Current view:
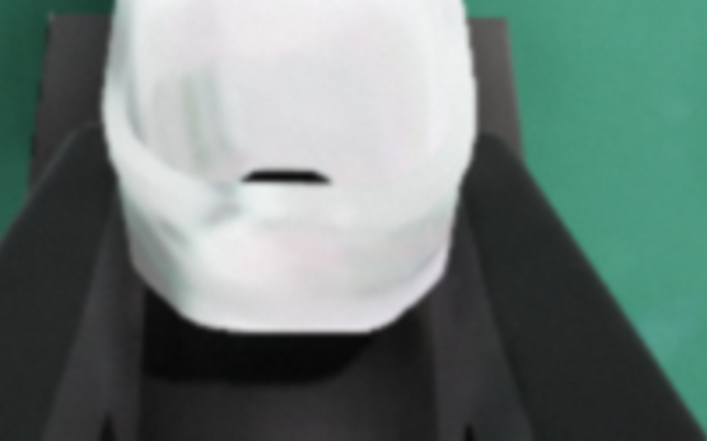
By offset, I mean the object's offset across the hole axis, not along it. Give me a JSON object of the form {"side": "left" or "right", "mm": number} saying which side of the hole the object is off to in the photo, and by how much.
{"side": "right", "mm": 3}

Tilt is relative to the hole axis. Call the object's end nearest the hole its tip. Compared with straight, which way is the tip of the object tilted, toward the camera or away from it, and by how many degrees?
Toward the camera, 10°

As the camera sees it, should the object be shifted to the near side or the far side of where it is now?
the far side
